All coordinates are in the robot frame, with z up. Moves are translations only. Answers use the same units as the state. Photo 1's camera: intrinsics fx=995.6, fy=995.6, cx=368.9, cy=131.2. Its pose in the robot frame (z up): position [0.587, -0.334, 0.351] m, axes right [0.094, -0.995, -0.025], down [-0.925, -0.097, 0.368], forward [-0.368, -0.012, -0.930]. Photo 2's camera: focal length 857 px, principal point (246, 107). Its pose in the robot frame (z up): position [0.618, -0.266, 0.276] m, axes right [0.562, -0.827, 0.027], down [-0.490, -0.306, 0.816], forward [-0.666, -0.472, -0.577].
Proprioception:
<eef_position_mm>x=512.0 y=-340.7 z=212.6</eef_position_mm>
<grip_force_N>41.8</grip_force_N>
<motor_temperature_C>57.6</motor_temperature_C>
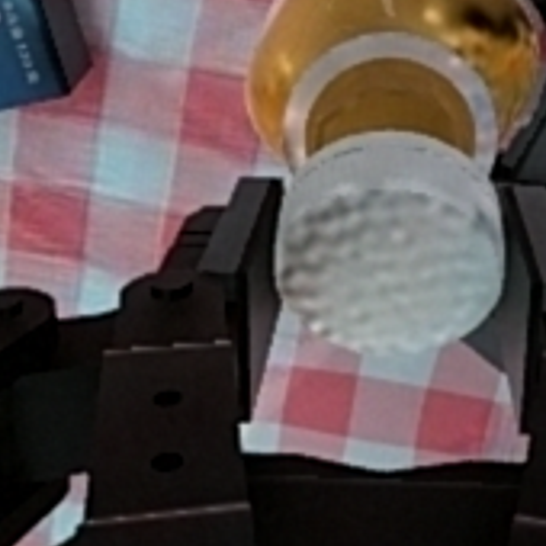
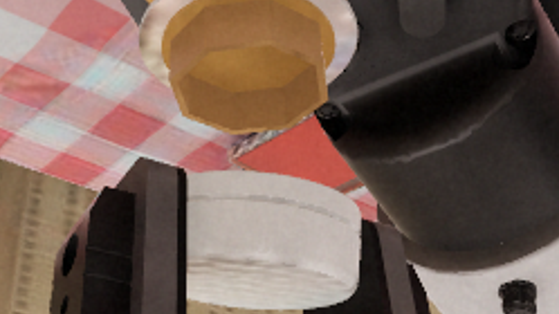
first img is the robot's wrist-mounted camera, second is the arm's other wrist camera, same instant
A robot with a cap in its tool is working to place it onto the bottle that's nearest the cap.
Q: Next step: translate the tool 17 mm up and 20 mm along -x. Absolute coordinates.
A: x=492.0 y=-340.7 z=229.6
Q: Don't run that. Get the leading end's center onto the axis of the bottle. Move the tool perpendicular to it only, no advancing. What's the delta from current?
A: x=0.2 y=0.3 z=0.0
